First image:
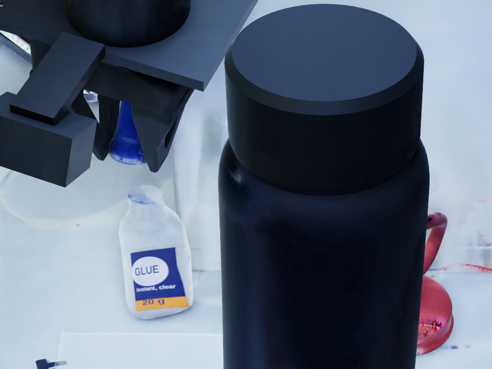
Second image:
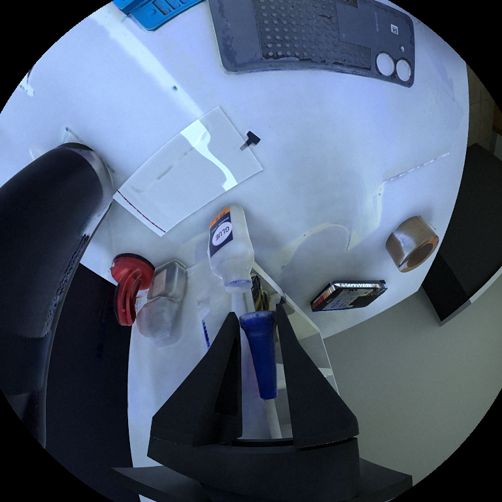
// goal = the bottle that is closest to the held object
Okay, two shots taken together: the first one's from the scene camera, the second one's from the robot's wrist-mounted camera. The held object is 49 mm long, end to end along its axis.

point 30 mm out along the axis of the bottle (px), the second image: x=245, y=331
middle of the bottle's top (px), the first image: x=145, y=194
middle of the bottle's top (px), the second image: x=238, y=287
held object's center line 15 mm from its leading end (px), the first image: x=132, y=128
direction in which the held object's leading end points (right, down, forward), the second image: [-0.13, -0.83, 0.55]
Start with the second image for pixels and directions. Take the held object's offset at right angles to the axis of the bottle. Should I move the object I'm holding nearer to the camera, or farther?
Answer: I should move it nearer.
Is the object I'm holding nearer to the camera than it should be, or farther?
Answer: It's farther than it should be.
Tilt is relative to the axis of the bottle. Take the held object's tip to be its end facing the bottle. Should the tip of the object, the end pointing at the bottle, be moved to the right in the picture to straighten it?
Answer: No
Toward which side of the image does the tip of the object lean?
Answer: Right
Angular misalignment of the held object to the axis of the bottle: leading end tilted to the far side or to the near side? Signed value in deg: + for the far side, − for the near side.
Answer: -9
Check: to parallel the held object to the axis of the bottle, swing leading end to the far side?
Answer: yes
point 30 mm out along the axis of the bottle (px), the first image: x=141, y=146
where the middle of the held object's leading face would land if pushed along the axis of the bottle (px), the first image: x=134, y=186
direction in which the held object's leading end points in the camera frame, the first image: [-0.09, 0.87, 0.49]
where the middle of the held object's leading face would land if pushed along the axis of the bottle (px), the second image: x=252, y=287
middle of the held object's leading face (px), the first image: x=131, y=154
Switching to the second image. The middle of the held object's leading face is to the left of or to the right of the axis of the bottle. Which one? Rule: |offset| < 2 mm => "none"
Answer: right
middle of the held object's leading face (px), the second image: x=257, y=315
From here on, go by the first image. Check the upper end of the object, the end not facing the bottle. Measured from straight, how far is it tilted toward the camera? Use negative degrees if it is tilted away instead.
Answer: -7°
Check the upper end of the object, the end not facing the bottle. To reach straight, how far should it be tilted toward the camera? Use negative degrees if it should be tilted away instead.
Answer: 7°
